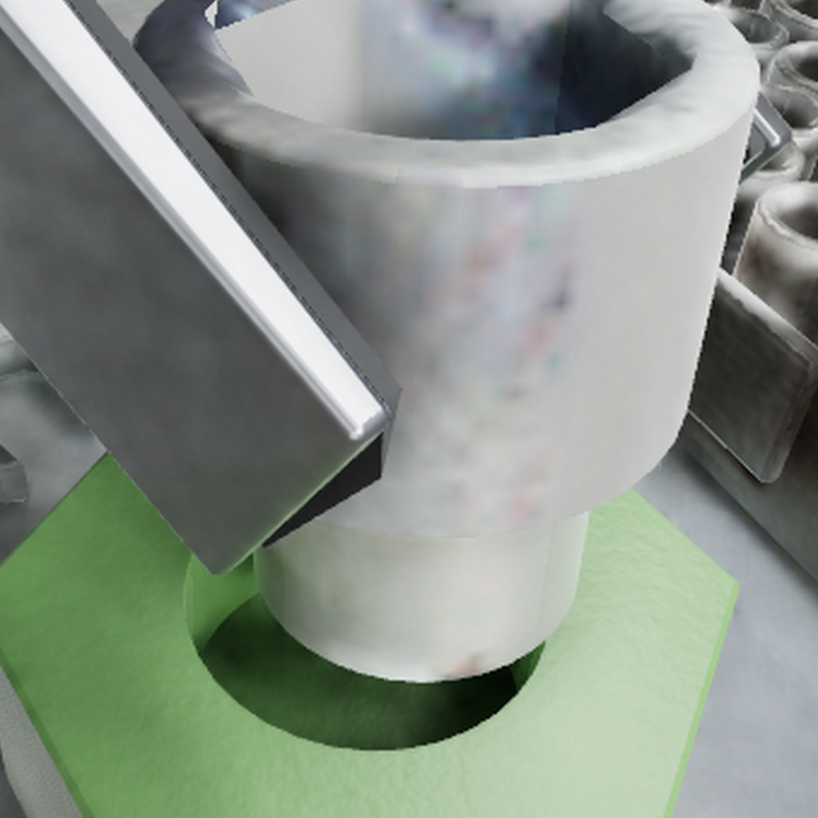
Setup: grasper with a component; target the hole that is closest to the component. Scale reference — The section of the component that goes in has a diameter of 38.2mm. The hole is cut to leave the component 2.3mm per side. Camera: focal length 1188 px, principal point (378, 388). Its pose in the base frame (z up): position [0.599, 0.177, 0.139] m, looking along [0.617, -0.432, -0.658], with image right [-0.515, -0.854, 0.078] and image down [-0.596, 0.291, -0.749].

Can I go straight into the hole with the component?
No. Swing the component's upper end 4° to the right and 3° nearer to the camera, pivoting on its leading end. Move the component 5.1 mm to the left and 3.8 mm nearer to the camera. Then push it straight in.
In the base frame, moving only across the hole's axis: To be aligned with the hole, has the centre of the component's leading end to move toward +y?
yes
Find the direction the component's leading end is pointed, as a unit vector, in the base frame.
[-0.09, -0.02, -1.00]
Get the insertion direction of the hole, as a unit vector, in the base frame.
[0.00, 0.00, -1.00]
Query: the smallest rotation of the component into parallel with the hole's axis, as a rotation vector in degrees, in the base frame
[1, -5, 0]
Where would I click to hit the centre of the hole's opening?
(368, 588)
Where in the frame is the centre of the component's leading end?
(415, 556)
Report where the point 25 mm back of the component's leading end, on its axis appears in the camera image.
(424, 390)
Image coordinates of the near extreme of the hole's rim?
(344, 749)
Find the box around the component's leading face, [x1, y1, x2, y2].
[254, 452, 578, 686]
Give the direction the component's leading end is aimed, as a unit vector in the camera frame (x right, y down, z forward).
[-0.02, 0.79, 0.61]
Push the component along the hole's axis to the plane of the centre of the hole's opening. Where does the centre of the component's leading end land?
(413, 569)
